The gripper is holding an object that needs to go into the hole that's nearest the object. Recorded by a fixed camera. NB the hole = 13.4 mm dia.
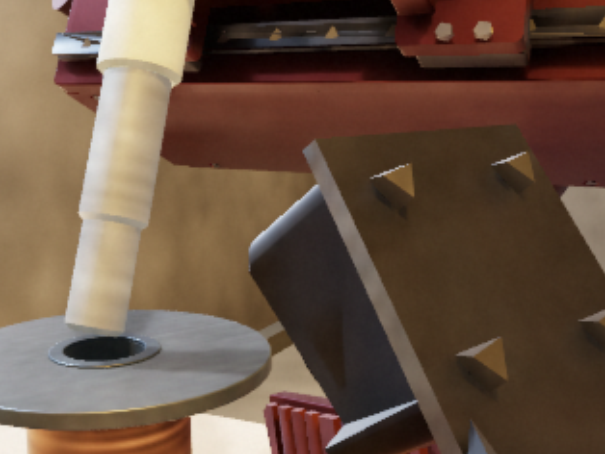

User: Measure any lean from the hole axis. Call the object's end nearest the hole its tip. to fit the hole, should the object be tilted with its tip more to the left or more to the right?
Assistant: right
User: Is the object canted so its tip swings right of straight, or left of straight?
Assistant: Left
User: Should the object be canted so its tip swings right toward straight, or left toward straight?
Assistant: Right
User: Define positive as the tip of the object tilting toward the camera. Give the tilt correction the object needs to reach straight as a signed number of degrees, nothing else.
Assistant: -14
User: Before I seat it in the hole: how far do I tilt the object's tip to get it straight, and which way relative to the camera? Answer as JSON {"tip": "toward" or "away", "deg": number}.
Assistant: {"tip": "away", "deg": 14}
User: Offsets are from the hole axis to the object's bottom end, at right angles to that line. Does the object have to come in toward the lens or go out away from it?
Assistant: out
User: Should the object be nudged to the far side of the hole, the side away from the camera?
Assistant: Yes
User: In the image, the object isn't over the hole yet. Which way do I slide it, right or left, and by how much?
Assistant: Right, 1.7 mm
